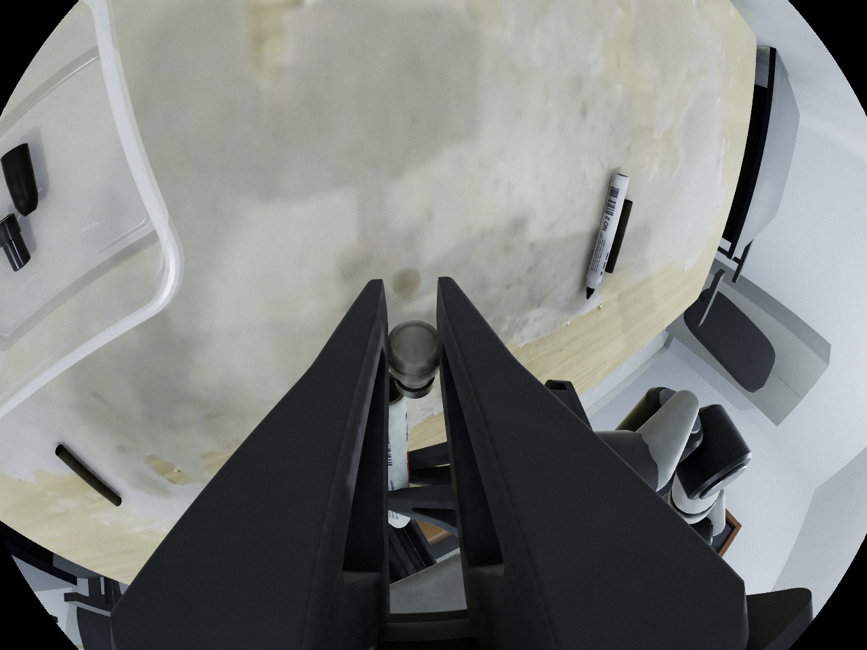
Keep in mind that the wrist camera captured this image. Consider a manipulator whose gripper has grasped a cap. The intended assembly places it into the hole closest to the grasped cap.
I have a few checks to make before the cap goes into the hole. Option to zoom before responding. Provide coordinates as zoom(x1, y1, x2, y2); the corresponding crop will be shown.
zoom(310, 260, 480, 430)
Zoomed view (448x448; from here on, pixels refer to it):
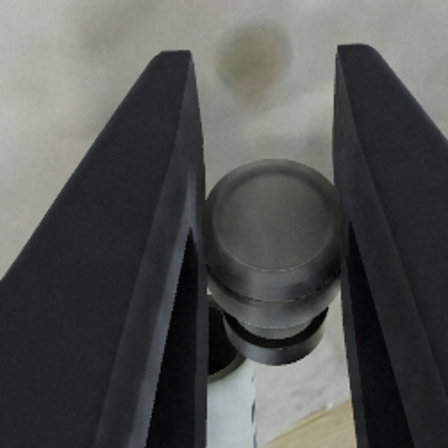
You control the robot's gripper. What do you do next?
Tilt the cap's tail end 2 degrees right and 22 degrees farther from the camera, pivoting on its leading end. Shift the cap 9.7 mm left. Then slide it straight in.
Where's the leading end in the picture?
(275, 318)
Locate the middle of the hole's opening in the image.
(190, 336)
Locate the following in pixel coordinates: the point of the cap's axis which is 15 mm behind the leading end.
(274, 263)
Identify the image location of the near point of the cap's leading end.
(279, 366)
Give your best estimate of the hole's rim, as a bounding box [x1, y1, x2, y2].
[138, 299, 243, 377]
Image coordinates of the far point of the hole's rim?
(190, 298)
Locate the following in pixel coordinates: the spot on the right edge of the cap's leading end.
(326, 315)
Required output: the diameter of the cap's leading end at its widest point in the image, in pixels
103
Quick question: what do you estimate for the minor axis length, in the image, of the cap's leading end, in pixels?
95
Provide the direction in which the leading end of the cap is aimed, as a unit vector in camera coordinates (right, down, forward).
[-0.04, 0.51, 0.86]
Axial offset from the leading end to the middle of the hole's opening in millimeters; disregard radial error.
2.8 mm
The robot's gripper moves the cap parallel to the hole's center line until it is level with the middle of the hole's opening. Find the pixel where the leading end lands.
(275, 334)
